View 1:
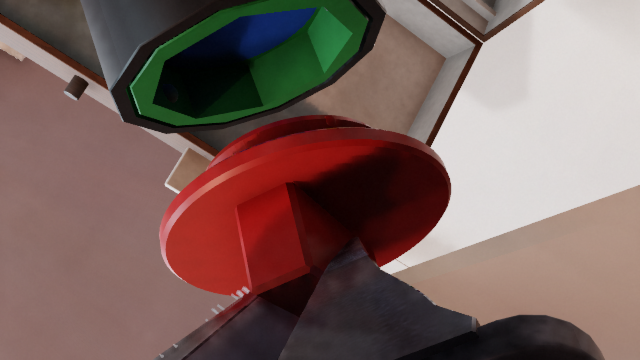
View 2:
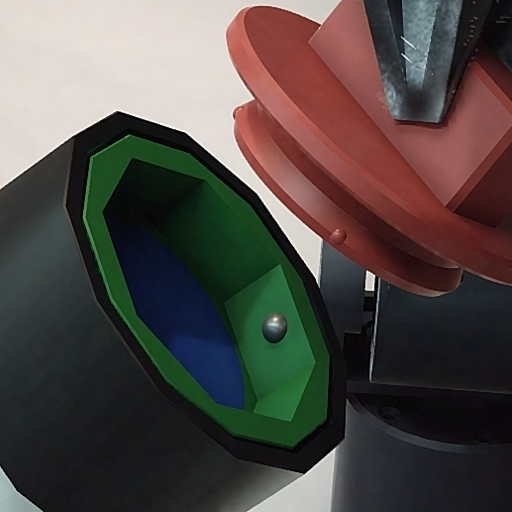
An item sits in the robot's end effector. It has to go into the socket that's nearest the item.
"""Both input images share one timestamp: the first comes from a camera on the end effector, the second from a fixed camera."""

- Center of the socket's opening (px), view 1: (253, 68)
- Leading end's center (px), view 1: (296, 175)
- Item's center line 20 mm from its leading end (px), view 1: (318, 259)
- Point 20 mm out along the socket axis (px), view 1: (284, 151)
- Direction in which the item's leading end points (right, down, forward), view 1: [-0.23, -0.82, 0.53]
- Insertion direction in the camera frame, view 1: [-0.35, -0.90, 0.24]
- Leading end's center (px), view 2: (341, 205)
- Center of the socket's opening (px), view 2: (211, 289)
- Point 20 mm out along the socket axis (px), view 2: (310, 220)
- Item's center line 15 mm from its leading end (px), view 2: (404, 127)
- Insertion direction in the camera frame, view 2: [-0.71, 0.52, 0.48]
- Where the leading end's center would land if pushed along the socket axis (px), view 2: (213, 293)
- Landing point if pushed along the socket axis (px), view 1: (256, 68)

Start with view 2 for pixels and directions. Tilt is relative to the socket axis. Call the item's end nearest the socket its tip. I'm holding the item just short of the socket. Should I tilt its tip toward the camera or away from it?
Away from the camera.

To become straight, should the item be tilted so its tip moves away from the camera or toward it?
It should be tilted so its tip moves away from the camera.

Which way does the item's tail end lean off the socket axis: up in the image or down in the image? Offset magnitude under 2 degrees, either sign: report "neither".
Up
